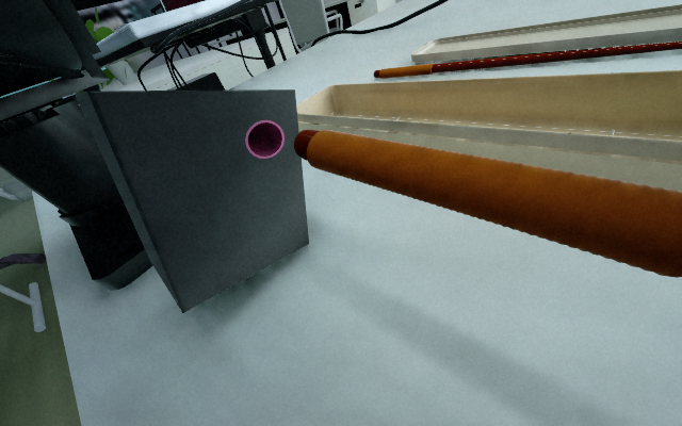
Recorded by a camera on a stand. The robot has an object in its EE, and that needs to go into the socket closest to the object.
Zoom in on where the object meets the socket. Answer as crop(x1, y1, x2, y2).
crop(220, 0, 510, 290)
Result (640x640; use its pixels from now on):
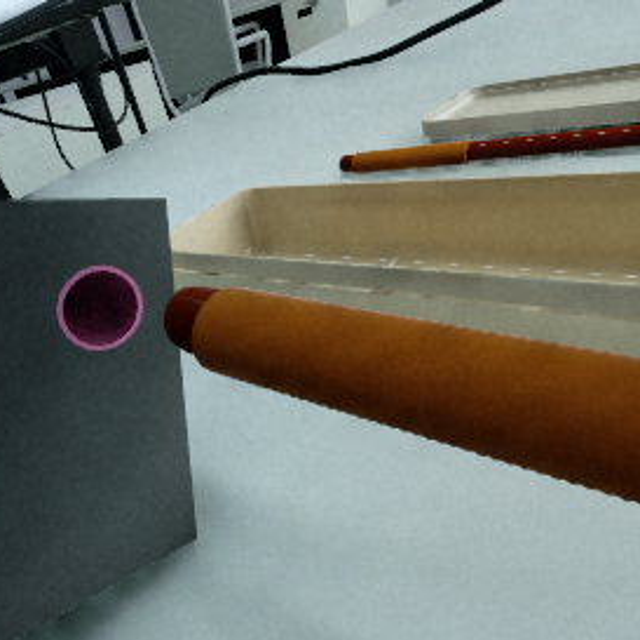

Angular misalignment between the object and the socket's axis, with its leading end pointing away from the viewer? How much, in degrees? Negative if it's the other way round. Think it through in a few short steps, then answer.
If it were straight, the object would be seen about 39° from end-on
It's seen about 42° from end-on
Its rear end leans 42 - 39 = 3° away from the viewer, so its leading end points toward the viewer
So: -3

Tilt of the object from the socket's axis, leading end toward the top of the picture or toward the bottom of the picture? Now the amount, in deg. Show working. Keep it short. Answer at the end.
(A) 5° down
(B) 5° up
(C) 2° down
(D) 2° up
Leading end at [180, 316]
30 mm back along its center line: [432, 379]
If it were straight, that would be at [431, 361]
The difference has a component of 17.3 px toward the bottom of the picture
At about 13.38 px/mm, that's 17.3 / 13.38 = 1.3 mm
Its rear end leans asin(1.3 / 30) = 2° that way, so its leading end points toward the top of the picture
So: D

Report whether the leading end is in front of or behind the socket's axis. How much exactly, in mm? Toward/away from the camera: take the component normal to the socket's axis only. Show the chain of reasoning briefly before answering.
Leading end at [180, 316], socket at [102, 308]
Gap along the axis ≈ 23.4 mm
Pushed straight in, it lands at [72, 296]
Its miss has a component of 31.4 px toward the viewer
Scale that way ≈ 6.56 px/mm
Offset = 31.4 / 6.56 = 4.8 mm
So: 4.8 mm in front

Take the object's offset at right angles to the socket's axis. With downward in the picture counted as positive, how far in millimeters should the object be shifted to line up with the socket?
+0.8 mm

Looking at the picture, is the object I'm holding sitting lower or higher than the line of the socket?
higher
